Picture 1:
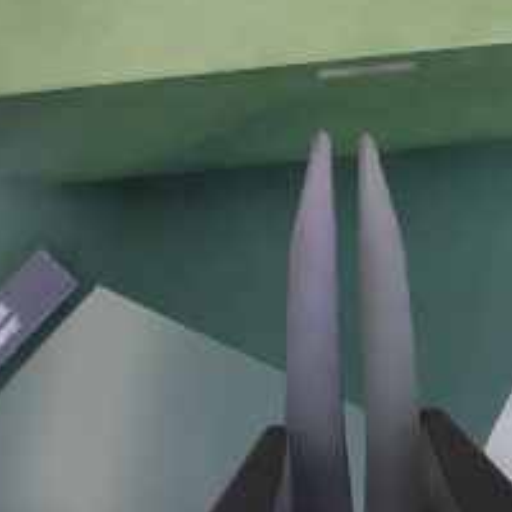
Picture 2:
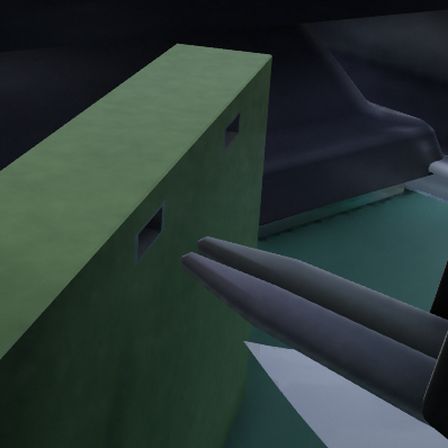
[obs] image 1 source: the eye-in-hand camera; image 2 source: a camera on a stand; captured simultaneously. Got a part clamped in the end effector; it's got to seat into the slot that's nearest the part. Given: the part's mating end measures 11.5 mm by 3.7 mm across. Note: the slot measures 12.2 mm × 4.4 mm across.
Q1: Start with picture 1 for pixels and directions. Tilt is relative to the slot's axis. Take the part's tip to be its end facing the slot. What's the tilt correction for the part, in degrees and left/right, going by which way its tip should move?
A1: 5° left

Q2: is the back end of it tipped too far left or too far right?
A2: left

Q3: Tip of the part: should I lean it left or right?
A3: Left.

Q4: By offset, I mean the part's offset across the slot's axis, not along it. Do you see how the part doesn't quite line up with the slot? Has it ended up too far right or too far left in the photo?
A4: It's ended up too far left.

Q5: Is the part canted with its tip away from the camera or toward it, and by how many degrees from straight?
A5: Tip toward the camera, 16°

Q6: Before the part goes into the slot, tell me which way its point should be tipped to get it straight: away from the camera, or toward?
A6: Away

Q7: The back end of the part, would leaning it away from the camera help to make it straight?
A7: No
